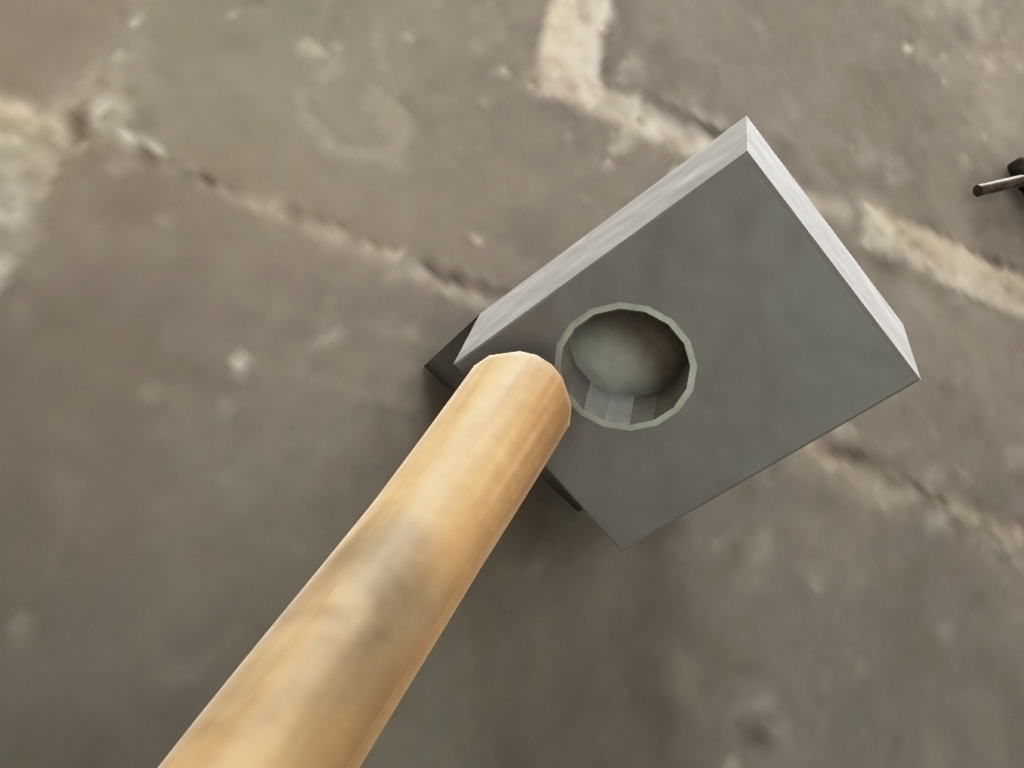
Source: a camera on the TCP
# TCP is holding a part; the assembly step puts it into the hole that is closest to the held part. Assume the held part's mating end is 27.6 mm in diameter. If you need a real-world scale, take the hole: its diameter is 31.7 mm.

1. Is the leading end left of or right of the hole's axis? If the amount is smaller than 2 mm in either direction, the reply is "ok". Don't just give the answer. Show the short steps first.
Leading end at (525,389), hole at (624,368)
Gap along the axis ≈ 4.3 mm
Pushed straight in, it lands at (528,381)
Its miss has a component of 88.5 px left
Scale that way ≈ 3.97 px/mm
Offset = 88.5 / 3.97 = 22.3 mm
So: left
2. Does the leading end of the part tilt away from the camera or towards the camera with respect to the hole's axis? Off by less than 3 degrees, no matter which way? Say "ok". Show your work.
Leading end at (525,389)
50 mm back along its center line: (455,505)
If it were straight, that would be at (484,497)
The difference has a component of 18.1 px away from the camera
At about 3.85 px/mm, that's 18.1 / 3.85 = 4.7 mm
Its rear end leans asin(4.7 / 50) = 5° that way, so its leading end points towards the camera
So: towards
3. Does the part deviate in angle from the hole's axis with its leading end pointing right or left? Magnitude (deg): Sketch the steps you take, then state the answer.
Leading end at (525,389)
50 mm back along its center line: (455,505)
If it were straight, that would be at (484,497)
The difference has a component of 26.4 px left
At about 4.68 px/mm, that's 26.4 / 4.68 = 5.6 mm
Its rear end leans asin(5.6 / 50) = 6° that way, so its leading end points right
So: 6 degrees right
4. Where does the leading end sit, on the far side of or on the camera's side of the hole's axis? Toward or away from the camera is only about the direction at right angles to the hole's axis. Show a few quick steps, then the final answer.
Leading end at (525,389), hole at (624,368)
Gap along the axis ≈ 4.3 mm
Pushed straight in, it lands at (528,381)
Its miss has a component of 40.4 px away from the camera
Scale that way ≈ 3.52 px/mm
Offset = 40.4 / 3.52 = 11.5 mm
So: far side
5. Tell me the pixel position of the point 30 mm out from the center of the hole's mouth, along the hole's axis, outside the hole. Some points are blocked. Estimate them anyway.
(612,426)
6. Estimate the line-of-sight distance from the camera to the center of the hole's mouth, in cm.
27.3 cm
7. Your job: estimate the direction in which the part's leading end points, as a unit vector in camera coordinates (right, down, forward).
[0.31, -0.49, 0.81]
